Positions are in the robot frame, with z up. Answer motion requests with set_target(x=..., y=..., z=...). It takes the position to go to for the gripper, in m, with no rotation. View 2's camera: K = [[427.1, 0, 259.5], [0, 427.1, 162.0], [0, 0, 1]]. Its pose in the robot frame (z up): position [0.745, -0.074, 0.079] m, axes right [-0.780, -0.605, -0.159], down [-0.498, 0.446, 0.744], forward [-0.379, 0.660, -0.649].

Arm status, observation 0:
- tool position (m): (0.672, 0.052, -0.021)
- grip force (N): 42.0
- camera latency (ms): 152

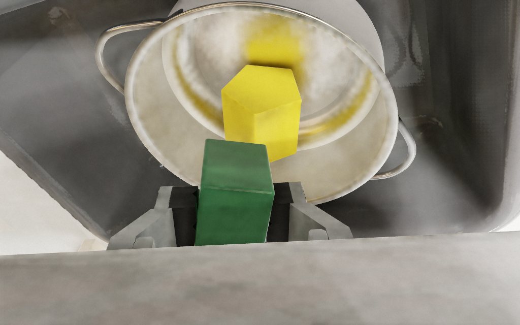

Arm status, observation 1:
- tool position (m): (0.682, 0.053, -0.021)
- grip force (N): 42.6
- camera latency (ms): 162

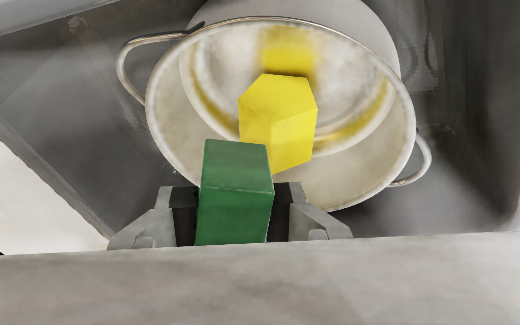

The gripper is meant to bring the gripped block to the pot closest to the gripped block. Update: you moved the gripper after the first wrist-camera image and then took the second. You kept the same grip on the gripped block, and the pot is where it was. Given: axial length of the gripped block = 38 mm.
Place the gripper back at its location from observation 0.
set_target(x=0.672, y=0.052, z=-0.021)
